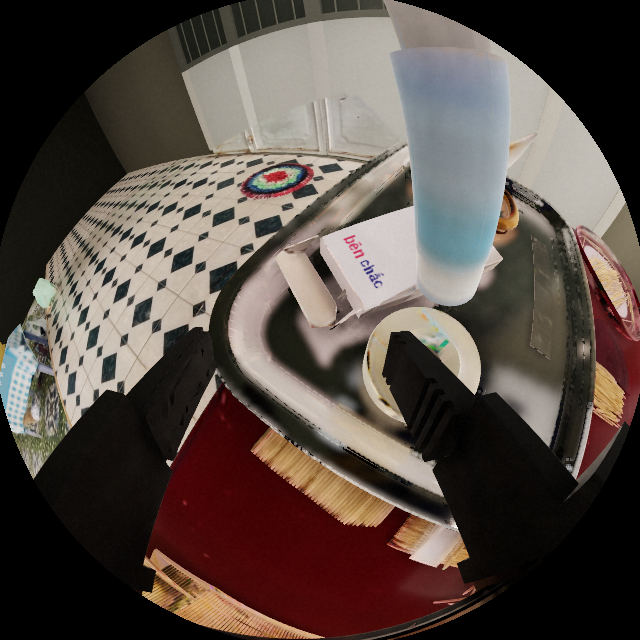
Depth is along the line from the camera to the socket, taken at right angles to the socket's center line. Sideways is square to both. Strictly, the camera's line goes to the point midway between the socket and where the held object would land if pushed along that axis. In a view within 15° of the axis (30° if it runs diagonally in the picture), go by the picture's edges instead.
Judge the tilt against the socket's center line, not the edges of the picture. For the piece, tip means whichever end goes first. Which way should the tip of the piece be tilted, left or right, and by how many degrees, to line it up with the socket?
Left, 12 degrees
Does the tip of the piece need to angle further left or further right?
Further left
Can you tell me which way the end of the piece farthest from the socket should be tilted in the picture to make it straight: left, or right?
Right
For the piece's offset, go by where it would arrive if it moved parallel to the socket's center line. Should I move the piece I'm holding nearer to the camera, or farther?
I should move it nearer.
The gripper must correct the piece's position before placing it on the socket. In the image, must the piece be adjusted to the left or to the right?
To the right
